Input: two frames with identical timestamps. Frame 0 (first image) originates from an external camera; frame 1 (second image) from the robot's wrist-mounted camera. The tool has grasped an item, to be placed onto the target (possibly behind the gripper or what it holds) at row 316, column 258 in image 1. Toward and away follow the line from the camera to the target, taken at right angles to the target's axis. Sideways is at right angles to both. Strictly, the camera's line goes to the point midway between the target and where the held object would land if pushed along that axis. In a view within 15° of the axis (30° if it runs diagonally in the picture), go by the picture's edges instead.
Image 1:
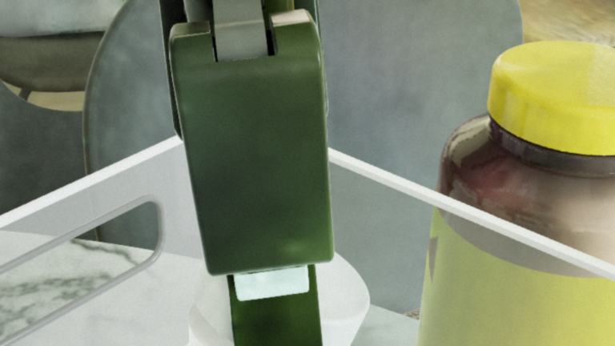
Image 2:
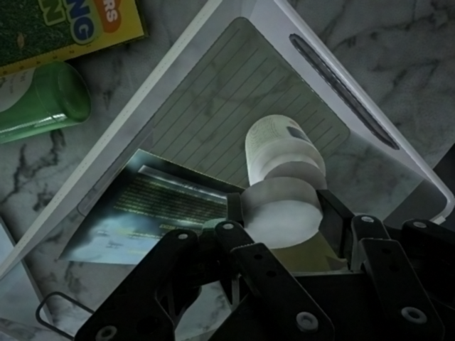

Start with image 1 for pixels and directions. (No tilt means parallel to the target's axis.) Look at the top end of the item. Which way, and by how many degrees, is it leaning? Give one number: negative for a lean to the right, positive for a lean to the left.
-20°
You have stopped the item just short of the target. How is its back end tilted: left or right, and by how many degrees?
Right, 20°
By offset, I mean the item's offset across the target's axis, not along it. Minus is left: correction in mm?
-3.6 mm
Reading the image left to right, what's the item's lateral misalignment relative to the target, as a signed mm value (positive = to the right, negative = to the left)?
+3.6 mm
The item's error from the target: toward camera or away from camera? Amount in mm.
Toward camera, 11.4 mm.
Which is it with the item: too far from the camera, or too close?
Too close to the camera, 11.4 mm.
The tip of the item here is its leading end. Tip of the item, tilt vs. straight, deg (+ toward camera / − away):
4°
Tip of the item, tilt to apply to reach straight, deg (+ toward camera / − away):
-4°
